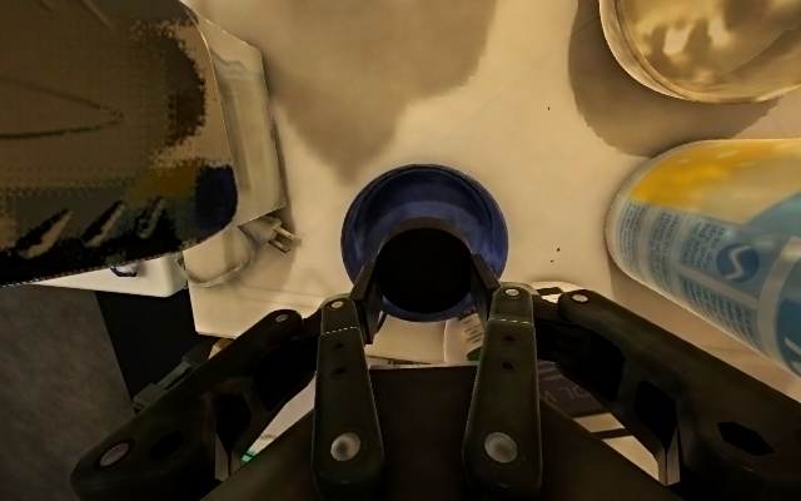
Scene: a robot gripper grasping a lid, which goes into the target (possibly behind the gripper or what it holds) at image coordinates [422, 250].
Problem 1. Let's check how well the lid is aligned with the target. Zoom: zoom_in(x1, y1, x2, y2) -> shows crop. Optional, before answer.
zoom_in(300, 110, 580, 390)
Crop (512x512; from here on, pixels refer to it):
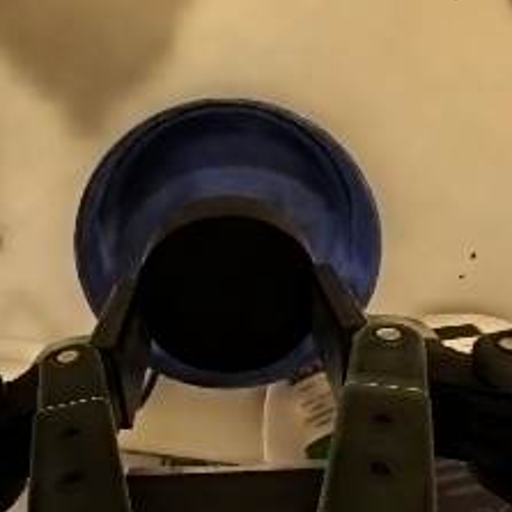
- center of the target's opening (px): (223, 257)
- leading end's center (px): (227, 274)
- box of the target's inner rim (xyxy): [78, 103, 376, 385]
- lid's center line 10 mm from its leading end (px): (227, 292)
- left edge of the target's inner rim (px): (77, 256)
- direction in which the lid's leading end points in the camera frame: [0.07, -0.45, 0.89]
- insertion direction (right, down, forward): [0.08, -0.33, 0.94]
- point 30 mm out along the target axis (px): (223, 291)
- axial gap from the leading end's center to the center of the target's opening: 30.0 mm
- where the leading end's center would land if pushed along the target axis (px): (227, 242)
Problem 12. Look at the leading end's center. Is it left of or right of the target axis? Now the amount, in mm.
right, 1.1 mm
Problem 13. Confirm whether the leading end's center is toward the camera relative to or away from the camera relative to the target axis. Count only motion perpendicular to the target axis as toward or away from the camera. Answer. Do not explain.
toward
